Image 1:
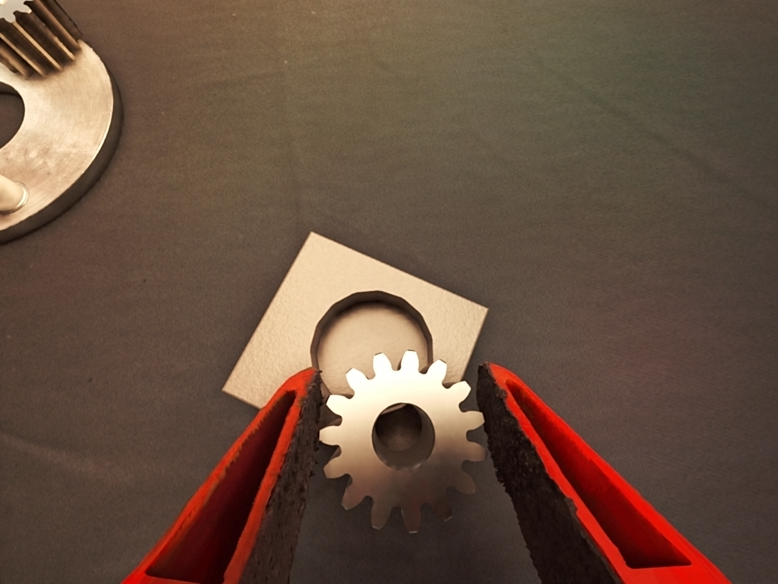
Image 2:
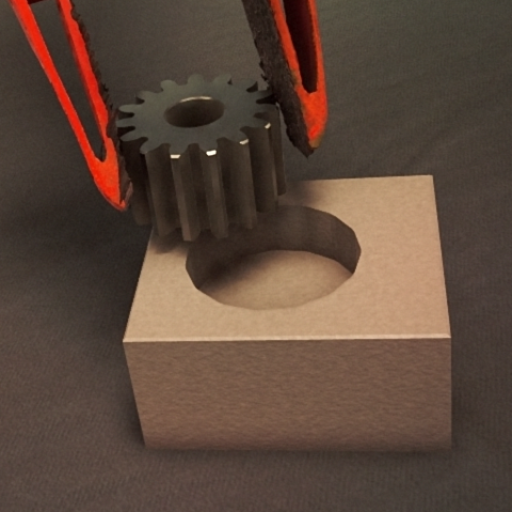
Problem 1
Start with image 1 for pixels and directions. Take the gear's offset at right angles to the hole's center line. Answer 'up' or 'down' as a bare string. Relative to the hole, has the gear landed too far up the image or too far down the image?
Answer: down

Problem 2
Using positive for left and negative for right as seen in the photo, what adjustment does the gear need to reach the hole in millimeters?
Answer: +9 mm

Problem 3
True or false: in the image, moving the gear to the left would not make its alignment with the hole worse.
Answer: True

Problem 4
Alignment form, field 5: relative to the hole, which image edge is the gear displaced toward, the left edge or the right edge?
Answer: Right edge
